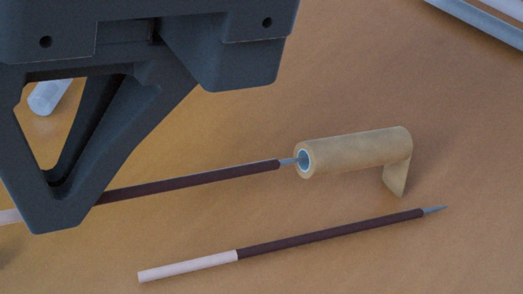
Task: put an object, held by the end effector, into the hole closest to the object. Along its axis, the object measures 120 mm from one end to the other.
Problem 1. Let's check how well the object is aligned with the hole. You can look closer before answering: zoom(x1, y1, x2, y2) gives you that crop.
zoom(240, 100, 340, 200)
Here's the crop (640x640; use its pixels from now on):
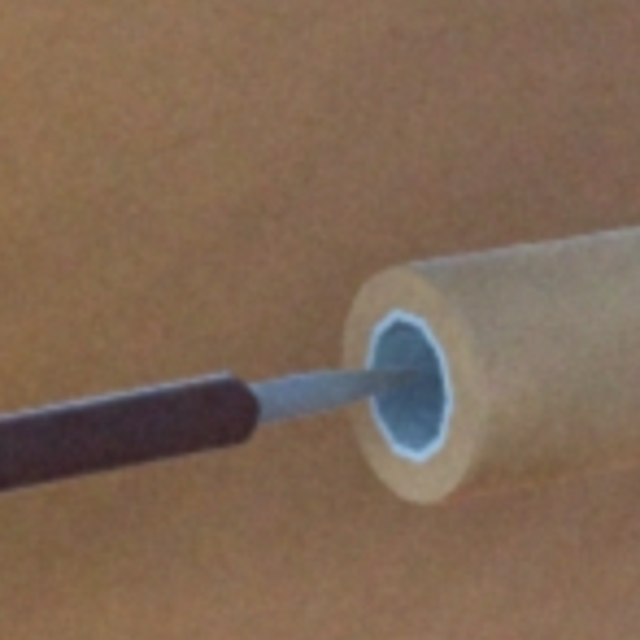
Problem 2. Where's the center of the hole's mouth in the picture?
(408,385)
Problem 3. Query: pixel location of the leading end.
(418,373)
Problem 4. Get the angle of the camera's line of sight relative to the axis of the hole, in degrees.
56 degrees
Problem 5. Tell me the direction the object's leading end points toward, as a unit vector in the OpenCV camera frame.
[0.84, -0.15, 0.52]
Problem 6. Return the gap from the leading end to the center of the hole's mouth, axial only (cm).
0.06 cm
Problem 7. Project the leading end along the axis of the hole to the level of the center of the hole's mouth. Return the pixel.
(427,371)
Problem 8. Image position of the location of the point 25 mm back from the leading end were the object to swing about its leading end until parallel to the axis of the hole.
(19,441)
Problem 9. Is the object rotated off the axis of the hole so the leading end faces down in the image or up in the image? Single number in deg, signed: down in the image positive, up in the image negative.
-1
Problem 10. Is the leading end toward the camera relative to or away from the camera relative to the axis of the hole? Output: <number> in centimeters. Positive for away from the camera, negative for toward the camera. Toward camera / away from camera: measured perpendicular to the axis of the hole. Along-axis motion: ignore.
-0.21
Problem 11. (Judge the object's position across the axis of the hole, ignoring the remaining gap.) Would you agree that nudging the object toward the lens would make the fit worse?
Yes
